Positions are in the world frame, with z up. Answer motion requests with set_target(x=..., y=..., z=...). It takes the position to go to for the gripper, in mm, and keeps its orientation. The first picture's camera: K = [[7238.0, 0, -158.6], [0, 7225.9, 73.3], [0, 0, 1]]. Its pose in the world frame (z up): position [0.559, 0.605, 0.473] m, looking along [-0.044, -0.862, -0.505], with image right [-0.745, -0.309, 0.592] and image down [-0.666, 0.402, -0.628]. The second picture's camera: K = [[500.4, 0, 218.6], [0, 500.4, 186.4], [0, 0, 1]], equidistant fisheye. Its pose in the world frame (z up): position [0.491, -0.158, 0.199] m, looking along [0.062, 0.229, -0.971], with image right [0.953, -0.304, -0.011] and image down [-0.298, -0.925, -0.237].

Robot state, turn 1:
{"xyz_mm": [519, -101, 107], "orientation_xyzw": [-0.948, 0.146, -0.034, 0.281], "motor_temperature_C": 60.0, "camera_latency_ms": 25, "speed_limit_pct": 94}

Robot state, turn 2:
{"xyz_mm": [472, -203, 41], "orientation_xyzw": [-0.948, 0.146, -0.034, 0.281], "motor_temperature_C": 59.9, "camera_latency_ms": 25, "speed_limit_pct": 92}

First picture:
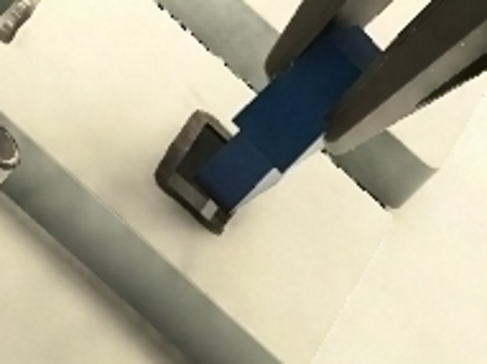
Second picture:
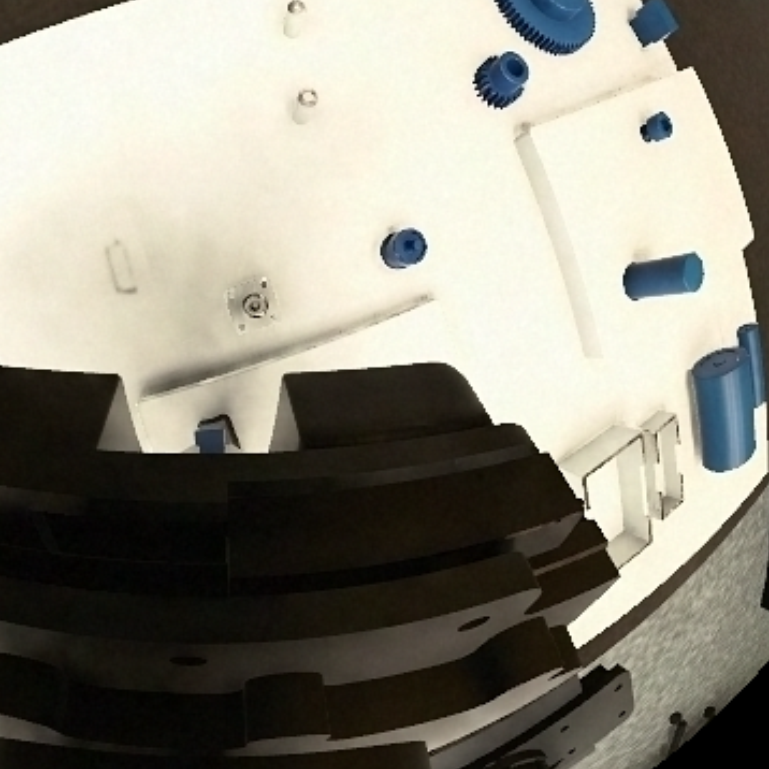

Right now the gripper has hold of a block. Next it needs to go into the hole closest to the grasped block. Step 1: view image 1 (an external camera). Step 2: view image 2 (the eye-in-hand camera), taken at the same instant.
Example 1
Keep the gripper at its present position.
set_target(x=472, y=-203, z=41)
